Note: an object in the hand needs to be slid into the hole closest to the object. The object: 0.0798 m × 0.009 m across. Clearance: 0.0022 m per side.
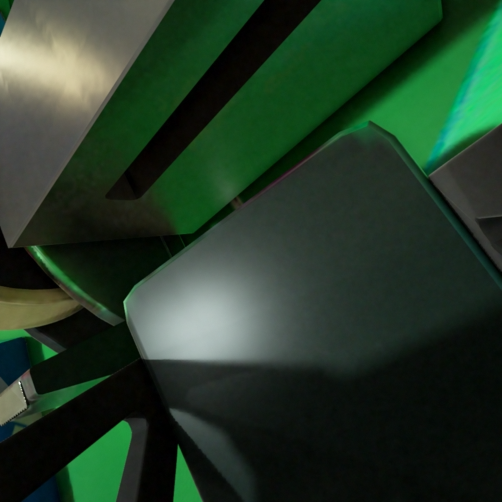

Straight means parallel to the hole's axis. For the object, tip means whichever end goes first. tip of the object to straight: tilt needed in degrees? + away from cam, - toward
-3°
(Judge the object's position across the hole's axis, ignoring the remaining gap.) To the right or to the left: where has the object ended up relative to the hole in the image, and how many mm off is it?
To the left, 8 mm
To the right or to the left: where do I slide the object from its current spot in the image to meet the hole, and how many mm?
To the right, 8 mm
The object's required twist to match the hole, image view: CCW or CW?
CCW
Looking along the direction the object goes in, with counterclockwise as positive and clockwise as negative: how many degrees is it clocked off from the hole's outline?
-12°
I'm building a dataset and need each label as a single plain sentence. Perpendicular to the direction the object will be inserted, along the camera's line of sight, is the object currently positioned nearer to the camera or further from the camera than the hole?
It is positioned further from the camera.
